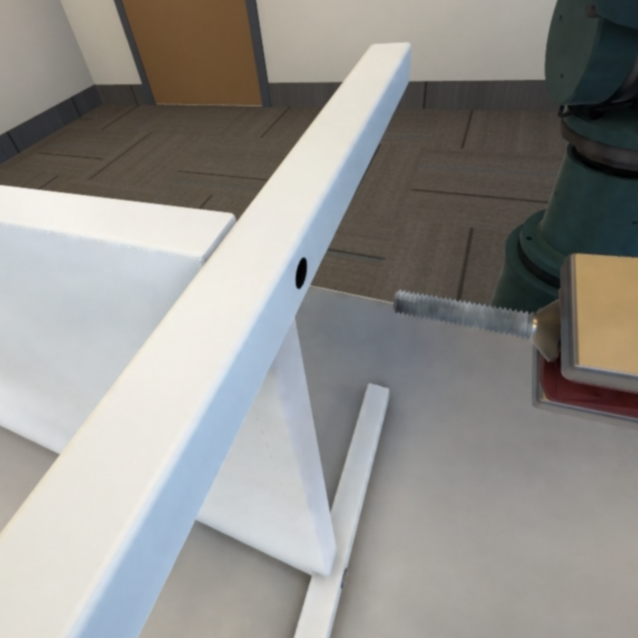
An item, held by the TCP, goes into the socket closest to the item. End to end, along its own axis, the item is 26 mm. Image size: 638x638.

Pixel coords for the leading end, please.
[395, 300]

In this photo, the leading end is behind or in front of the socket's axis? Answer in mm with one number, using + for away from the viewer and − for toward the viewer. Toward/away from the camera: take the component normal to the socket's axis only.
5

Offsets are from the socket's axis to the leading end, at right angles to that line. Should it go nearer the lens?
Yes

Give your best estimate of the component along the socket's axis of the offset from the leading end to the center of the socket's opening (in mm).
18 mm

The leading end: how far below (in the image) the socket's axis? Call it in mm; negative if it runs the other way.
2

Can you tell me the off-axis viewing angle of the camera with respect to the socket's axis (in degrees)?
72°

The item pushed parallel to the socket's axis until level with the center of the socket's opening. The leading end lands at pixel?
[306, 284]

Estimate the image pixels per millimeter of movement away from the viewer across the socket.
1.6

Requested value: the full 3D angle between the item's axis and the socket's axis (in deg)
1°
